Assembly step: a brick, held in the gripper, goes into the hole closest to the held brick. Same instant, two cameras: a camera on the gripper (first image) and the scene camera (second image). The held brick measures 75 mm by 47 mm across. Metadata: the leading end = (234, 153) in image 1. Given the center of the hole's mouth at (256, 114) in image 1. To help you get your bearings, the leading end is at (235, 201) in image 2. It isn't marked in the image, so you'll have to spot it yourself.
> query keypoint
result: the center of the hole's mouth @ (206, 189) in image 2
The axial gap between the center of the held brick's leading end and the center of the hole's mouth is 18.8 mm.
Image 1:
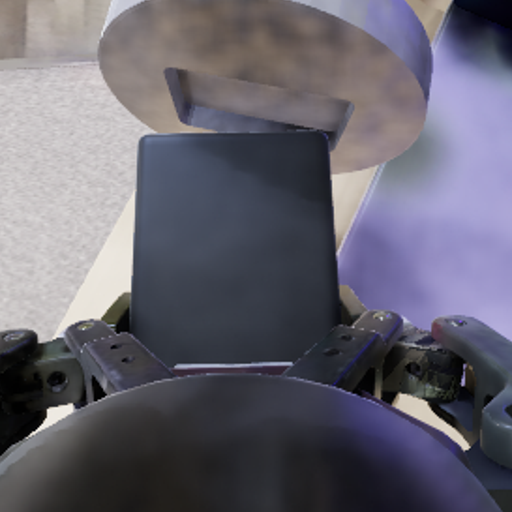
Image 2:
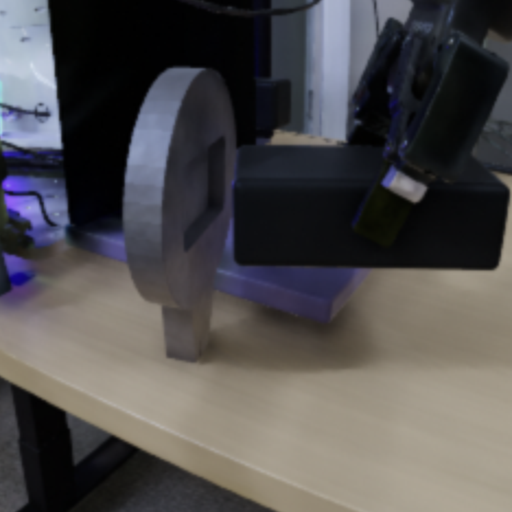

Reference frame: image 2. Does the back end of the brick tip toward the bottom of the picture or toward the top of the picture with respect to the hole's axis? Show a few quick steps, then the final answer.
Leading end at (235, 201)
50 mm back along its center line: (324, 202)
If it were straight, that would be at (324, 212)
The difference has a component of 10.5 px toward the top of the picture
At about 1.86 px/mm, that's 10.5 / 1.86 = 5.6 mm
Its back end leans asin(5.6 / 50) = 6° that way, so its leading end points toward the bottom of the picture
So: up
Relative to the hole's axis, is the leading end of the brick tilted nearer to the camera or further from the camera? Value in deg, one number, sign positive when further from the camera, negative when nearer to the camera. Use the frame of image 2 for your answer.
-11
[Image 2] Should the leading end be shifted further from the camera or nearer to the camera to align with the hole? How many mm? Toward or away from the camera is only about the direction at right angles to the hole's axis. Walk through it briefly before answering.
Image 2: leading end at (235, 201), hole at (206, 189)
Image 1: leading end at (234, 153), hole at (256, 114)
Let g be the gap along the axis, d the offset away from image 2's camera, and s the offset downward in image 2
s ≈ 4.3 mm
In image 2 it looks 16.6 mm out along the axis: 0.96 g + 0.29 d = 16.6
In image 1 it looks -5.9 mm across the axis (right is positive): 0.97 d - 0.26 s = -5.9
Solving: g = 18.8 mm, d = -4.9 mm
So: 4.9 mm further
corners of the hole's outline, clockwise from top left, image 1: (161, 65), (358, 102), (332, 153), (180, 124)
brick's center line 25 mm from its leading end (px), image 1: (235, 208)
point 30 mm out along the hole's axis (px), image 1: (242, 178)
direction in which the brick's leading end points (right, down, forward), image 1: [-0.02, -0.97, 0.23]
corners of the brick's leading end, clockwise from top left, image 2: (236, 146), (238, 215), (232, 265), (231, 182)
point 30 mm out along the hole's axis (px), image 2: (257, 195)
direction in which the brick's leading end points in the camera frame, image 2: [-0.96, -0.02, 0.26]
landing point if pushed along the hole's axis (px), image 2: (203, 197)
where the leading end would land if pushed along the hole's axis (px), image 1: (243, 114)
